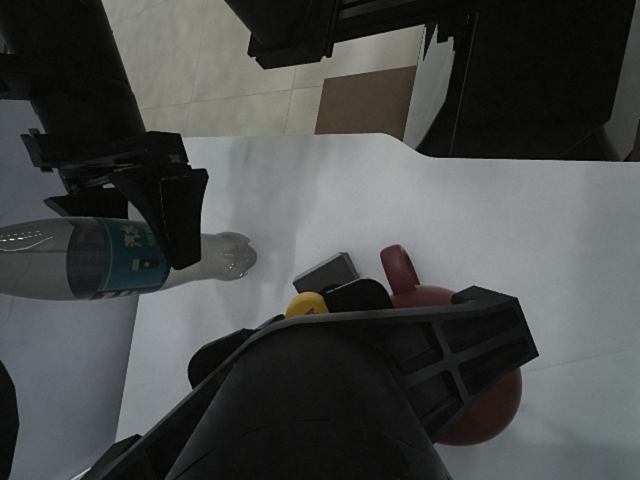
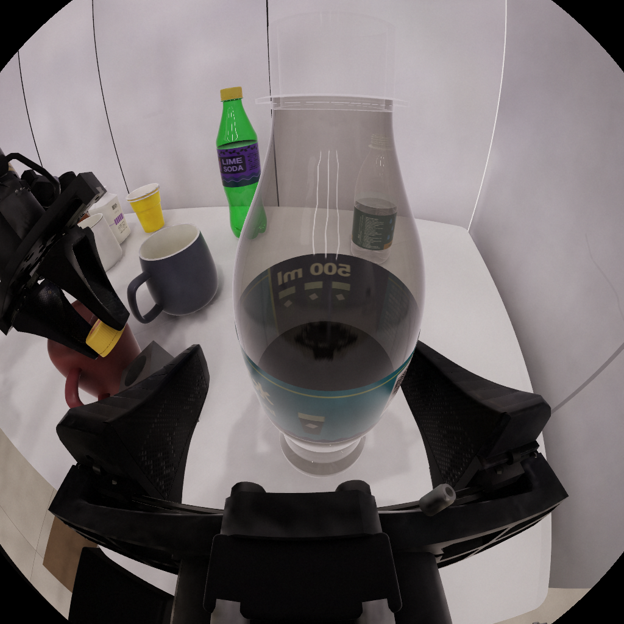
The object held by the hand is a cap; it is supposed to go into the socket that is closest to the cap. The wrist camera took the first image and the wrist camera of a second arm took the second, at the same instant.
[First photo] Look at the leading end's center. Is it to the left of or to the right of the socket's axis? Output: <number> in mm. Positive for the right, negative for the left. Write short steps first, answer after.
Leading end at (308, 313), socket at (335, 302)
Gap along the axis ≈ 35.2 mm
Pushed straight in, it lands at (309, 300)
Its miss has a component of 25.0 px to the left
Scale that way ≈ 1.17 px/mm
Offset = 25.0 / 1.17 = 21.4 mm
=> -21.4
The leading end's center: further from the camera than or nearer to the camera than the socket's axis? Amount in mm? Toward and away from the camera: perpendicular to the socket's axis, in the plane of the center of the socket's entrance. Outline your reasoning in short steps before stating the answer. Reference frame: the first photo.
The first photo: leading end at (308, 313), socket at (335, 302)
The second photo: leading end at (113, 339), socket at (135, 370)
Let g be the gap along the axis, d the offset away from the first photo's camera, and s the offset to the right in the first photo
s ≈ -21.4 mm
In the first photo it looks 1.5 mm out along the axis: 0.29 g + 0.94 d + 0.17 s = 1.5
In the second photo it looks 27.1 mm out along the axis: 0.95 g + 0.18 d + 0.25 s = 27.1
Solving: g = 35.2 mm, d = -5.4 mm
=> nearer, 5.4 mm
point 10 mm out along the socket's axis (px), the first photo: (336, 306)
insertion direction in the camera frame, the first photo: [-0.03, -0.01, 1.00]
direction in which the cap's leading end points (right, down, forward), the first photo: [-0.03, 0.03, 1.00]
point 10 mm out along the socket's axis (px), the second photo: (126, 363)
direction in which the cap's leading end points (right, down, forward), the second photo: [0.47, 0.62, 0.63]
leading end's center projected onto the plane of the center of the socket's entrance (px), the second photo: (146, 367)
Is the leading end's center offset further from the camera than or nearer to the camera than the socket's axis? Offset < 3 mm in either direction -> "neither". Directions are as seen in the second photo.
nearer
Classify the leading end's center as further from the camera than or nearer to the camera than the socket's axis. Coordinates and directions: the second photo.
nearer
